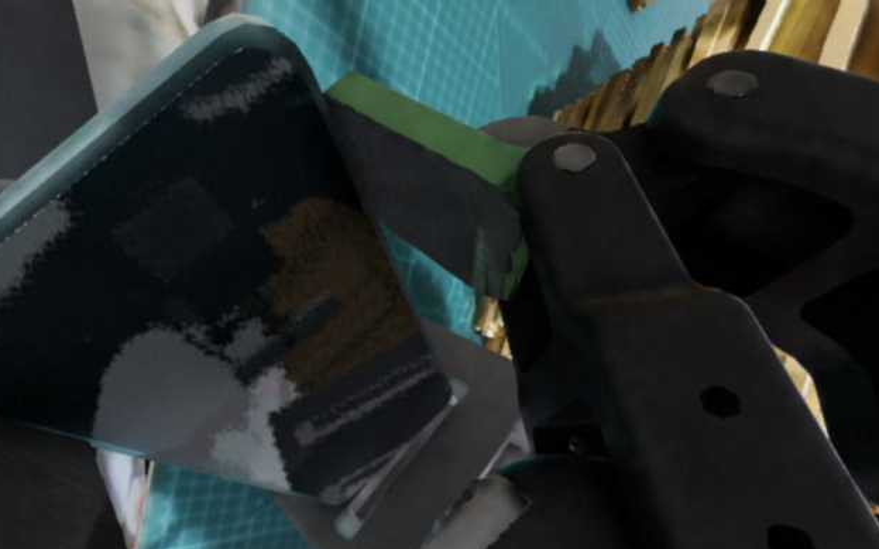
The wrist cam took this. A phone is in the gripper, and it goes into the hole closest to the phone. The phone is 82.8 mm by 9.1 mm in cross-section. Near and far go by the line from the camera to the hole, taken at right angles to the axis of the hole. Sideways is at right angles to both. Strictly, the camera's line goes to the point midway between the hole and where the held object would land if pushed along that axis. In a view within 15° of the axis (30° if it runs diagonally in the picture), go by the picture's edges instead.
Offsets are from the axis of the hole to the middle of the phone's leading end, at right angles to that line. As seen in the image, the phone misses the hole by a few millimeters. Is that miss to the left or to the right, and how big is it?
To the left, 3.9 mm
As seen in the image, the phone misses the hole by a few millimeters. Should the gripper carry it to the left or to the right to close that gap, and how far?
To the right, 3.9 mm
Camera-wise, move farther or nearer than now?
Nearer
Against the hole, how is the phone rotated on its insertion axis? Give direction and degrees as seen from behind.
Clockwise 11°
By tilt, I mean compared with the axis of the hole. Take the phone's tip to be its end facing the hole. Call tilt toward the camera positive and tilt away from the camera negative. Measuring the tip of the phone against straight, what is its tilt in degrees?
-4°
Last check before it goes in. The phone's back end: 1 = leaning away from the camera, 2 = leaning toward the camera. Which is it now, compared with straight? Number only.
2
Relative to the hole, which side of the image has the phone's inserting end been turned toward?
Right
